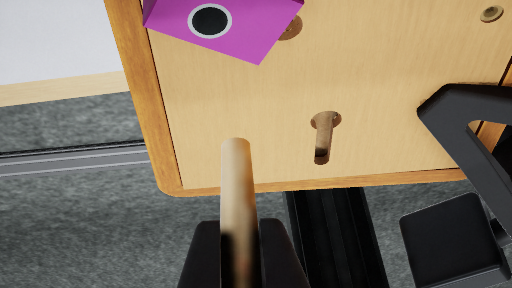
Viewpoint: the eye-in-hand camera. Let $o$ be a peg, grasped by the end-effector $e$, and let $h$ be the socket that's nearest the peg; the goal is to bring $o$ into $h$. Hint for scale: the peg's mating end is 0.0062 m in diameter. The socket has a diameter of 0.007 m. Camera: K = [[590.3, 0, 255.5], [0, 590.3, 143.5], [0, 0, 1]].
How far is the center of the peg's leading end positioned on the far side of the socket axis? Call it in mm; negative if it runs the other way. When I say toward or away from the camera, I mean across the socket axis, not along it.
6

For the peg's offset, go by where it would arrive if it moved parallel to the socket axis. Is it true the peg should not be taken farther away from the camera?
Yes

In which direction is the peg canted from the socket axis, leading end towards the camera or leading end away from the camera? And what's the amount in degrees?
3 degrees towards

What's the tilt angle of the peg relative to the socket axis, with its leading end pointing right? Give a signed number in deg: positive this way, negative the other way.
3

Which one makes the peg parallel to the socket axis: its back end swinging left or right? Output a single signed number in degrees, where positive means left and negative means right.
-3

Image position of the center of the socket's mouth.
[209, 21]

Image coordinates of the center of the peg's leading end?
[235, 145]

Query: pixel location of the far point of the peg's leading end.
[236, 154]

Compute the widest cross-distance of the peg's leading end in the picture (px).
29

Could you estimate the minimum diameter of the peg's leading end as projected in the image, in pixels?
17

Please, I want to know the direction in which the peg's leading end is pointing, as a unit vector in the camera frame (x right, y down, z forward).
[-0.05, -0.81, 0.58]

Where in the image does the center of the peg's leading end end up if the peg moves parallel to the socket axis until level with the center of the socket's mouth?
[224, 42]

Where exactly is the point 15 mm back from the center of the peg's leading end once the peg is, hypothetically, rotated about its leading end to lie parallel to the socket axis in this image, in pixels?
[243, 219]

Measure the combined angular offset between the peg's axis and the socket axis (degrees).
4
